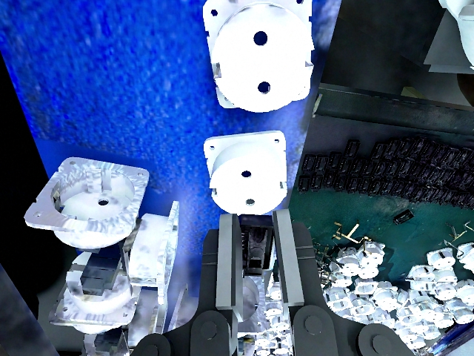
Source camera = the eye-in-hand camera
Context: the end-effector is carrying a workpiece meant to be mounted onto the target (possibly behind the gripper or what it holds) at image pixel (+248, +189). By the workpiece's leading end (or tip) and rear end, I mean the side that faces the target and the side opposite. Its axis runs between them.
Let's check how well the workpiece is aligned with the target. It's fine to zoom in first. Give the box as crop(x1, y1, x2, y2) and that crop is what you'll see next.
crop(150, 120, 350, 320)
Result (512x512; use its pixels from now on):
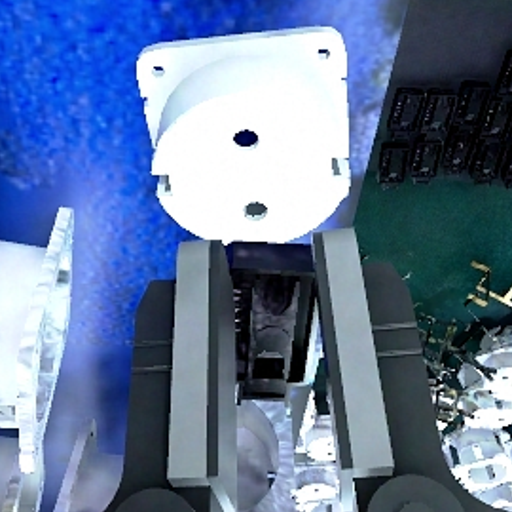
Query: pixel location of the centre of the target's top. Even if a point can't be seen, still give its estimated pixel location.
(250, 177)
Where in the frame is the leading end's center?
(266, 310)
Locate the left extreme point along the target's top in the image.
(151, 181)
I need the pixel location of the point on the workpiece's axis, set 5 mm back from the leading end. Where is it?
(266, 330)
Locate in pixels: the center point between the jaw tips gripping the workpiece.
(272, 299)
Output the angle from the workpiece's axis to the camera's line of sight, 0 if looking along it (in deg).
45 degrees
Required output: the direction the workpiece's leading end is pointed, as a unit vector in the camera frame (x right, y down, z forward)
[0.04, -0.54, 0.84]
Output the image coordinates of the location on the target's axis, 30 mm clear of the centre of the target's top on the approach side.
(254, 285)
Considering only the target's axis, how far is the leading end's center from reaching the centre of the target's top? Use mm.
25.9 mm
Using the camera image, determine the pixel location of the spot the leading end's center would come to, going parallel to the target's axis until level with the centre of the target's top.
(261, 218)
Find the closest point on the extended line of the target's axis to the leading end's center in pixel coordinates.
(254, 268)
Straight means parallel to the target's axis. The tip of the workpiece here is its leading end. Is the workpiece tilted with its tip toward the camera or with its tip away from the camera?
It's tilted 5° with its tip away from the camera.
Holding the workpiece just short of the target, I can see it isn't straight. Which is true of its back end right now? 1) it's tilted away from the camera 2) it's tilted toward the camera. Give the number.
2
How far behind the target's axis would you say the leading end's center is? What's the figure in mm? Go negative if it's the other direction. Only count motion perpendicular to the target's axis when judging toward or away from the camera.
11.6
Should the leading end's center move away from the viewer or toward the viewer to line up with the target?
toward
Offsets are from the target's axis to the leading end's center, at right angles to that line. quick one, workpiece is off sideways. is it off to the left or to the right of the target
to the right
